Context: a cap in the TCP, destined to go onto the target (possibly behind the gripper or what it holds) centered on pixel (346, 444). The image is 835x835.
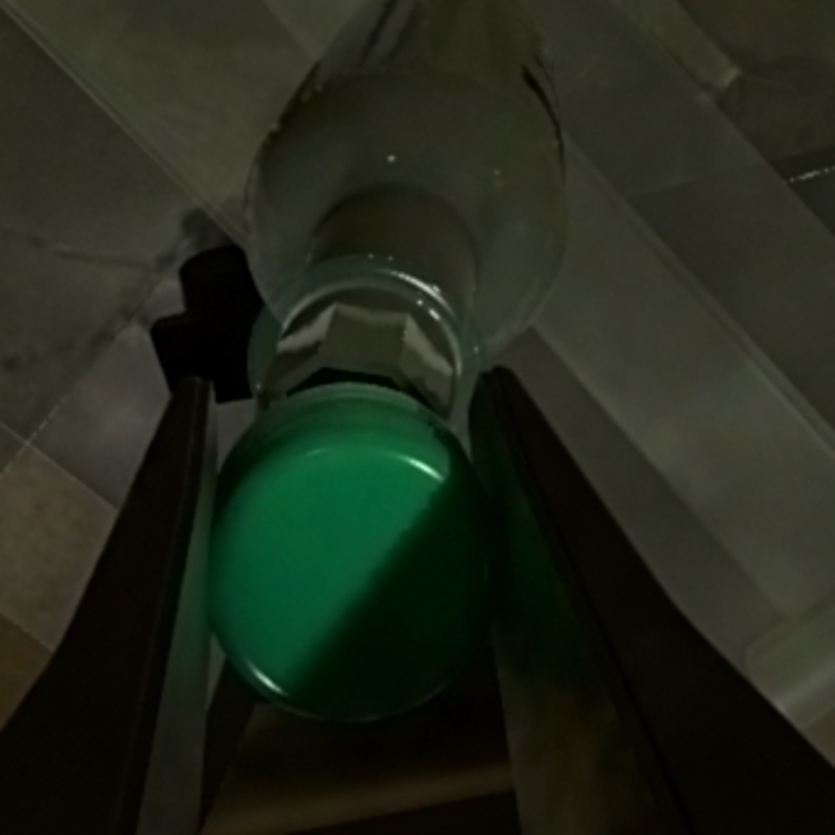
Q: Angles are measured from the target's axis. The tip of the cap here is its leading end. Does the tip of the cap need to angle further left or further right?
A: Further right
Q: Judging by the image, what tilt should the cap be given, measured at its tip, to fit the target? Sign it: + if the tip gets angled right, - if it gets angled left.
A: 6.8°
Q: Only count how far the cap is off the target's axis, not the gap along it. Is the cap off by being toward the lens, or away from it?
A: Away from the lens, 3 mm.
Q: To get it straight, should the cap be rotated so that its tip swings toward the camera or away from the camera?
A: Toward the camera
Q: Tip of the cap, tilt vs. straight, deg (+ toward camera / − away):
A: -15.6°
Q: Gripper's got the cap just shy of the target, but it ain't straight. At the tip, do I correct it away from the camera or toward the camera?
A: Toward
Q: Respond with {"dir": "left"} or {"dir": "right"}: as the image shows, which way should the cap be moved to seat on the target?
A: {"dir": "left"}
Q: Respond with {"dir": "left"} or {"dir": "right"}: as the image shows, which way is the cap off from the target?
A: {"dir": "right"}
